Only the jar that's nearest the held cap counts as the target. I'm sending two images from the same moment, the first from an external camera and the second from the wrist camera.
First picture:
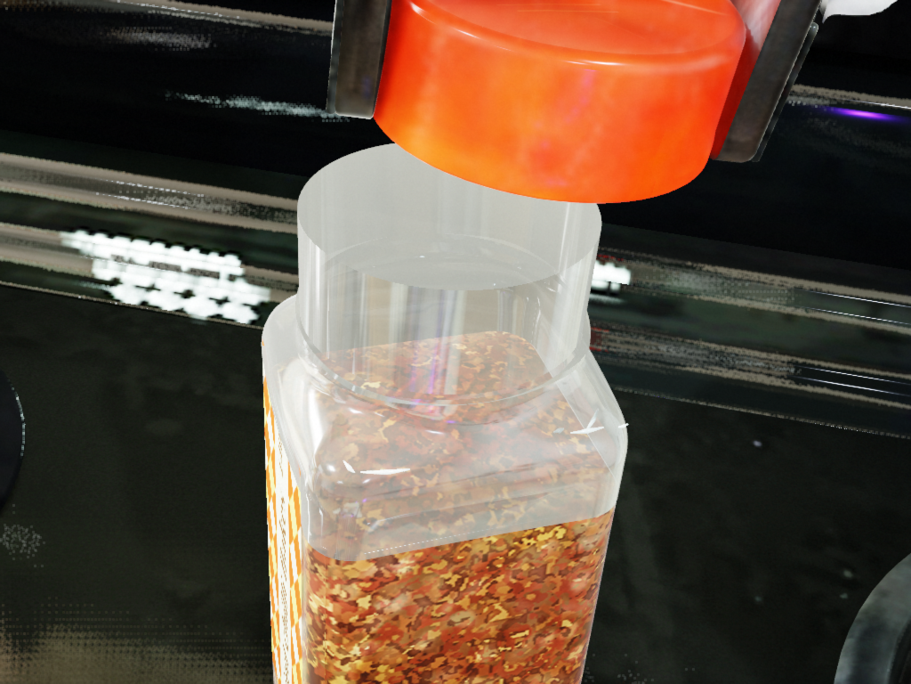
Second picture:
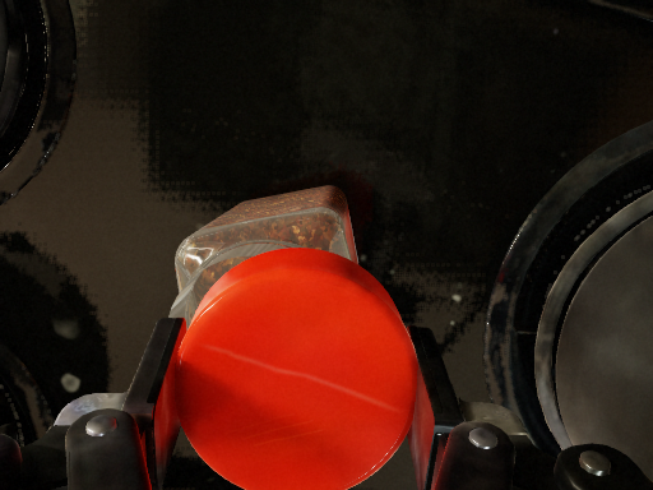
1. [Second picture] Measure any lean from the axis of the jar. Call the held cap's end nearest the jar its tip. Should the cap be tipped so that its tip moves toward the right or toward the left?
Its tip should move toward the right.
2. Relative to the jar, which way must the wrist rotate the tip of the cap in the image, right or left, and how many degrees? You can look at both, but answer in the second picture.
Right, 5 degrees
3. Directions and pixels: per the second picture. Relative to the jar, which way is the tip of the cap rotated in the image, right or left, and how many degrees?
Left, 5 degrees
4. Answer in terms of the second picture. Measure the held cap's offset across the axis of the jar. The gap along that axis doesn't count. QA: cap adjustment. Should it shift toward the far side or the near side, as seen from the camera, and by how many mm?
Far side, 7.4 mm
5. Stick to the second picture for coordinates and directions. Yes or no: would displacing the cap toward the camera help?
No
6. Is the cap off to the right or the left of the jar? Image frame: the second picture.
It's off to the right.
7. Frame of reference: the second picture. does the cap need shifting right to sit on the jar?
no
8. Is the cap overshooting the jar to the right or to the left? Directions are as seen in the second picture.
right
